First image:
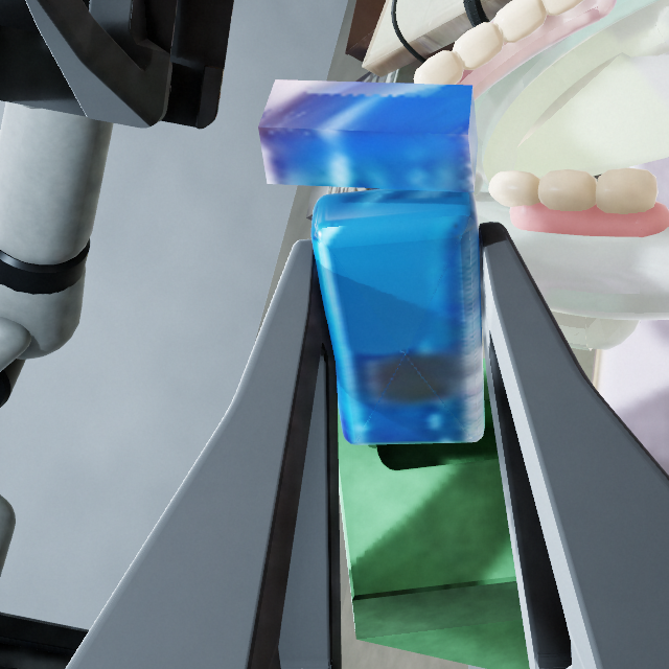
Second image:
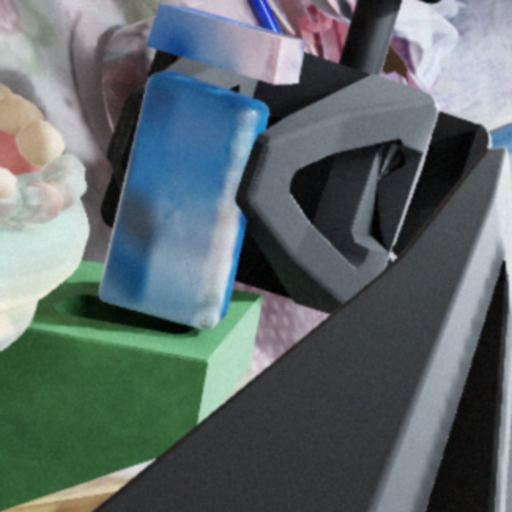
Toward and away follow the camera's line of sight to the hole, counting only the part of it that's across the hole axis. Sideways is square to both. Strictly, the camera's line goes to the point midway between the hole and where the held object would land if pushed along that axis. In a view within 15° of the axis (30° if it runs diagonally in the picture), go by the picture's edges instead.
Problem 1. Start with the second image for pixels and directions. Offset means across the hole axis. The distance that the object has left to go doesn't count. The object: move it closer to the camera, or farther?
Farther

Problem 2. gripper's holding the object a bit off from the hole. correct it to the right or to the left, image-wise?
to the left

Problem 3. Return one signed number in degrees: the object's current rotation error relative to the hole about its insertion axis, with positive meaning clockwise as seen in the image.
8

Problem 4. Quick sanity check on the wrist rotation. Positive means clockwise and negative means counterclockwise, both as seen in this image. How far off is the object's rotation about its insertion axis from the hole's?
8°
